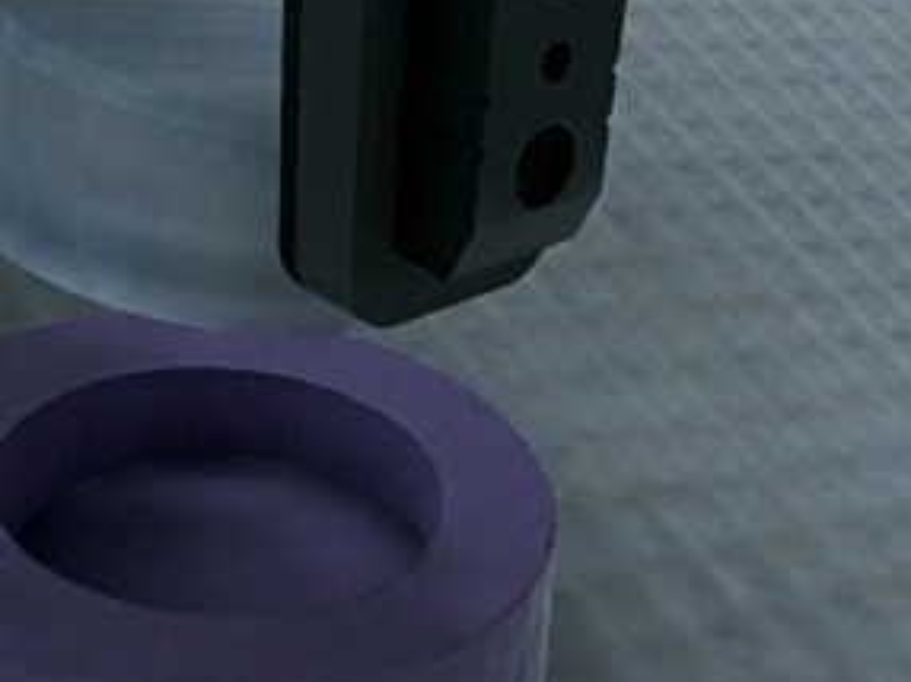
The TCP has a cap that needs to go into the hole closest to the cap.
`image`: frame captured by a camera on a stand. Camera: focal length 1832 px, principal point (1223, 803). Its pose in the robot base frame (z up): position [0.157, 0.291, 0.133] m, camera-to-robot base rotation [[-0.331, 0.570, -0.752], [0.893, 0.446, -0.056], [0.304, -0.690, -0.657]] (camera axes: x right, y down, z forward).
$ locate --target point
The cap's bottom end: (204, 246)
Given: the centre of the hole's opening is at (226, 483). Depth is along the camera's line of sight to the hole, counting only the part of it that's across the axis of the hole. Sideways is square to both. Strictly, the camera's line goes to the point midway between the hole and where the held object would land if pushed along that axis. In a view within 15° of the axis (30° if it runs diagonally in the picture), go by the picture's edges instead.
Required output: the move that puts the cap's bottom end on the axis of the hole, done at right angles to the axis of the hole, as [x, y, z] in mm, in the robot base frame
[2.1, 2.6, 0.0]
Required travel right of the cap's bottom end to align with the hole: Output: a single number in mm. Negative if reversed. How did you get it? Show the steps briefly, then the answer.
Leading end at (204, 246), hole at (226, 483)
Gap along the axis ≈ 21.3 mm
Pushed straight in, it lands at (219, 460)
Its miss has a component of 5.5 px left
Scale that way ≈ 12.94 px/mm
Offset = 5.5 / 12.94 = 0.4 mm
Final answer: +0.4
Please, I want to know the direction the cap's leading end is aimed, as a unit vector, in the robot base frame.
[0.20, 0.01, -0.98]
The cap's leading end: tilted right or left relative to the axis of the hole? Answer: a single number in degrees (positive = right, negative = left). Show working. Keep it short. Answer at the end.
Leading end at (204, 246)
10 mm back along its center line: (215, 125)
If it were straight, that would be at (197, 131)
The difference has a component of 19.1 px right
At about 14.77 px/mm, that's 19.1 / 14.77 = 1.3 mm
Its back end leans asin(1.3 / 10) = 7° that way, so its leading end points left
Final answer: -7
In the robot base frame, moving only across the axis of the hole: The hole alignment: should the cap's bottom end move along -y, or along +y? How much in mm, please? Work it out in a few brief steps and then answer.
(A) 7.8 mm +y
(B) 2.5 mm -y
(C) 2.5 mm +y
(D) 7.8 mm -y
Move right ≈ 0.4 mm, along [-0.68, 0.73, 0.00]
Move to the far side ≈ -3.3 mm, along [-0.73, -0.68, 0.00]
y: 0.4 × 0.73 + -3.3 × -0.68 = 2.5 mm
Final answer: C
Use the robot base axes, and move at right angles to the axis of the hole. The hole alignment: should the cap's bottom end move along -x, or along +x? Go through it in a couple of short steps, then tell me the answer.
Move right ≈ 0.4 mm, along [-0.68, 0.73, 0.00]
Move to the far side ≈ -3.3 mm, along [-0.73, -0.68, 0.00]
x: 0.4 × -0.68 + -3.3 × -0.73 = 2.1 mm
Final answer: +x
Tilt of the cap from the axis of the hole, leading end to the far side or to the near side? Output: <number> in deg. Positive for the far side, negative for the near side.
-9
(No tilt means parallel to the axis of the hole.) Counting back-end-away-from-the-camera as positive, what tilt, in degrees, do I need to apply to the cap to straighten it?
-9 degrees
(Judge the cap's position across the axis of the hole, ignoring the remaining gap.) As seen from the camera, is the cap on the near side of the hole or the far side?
far
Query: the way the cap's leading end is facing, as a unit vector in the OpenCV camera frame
[-0.36, 0.79, 0.49]
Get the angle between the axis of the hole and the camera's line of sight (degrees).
52°
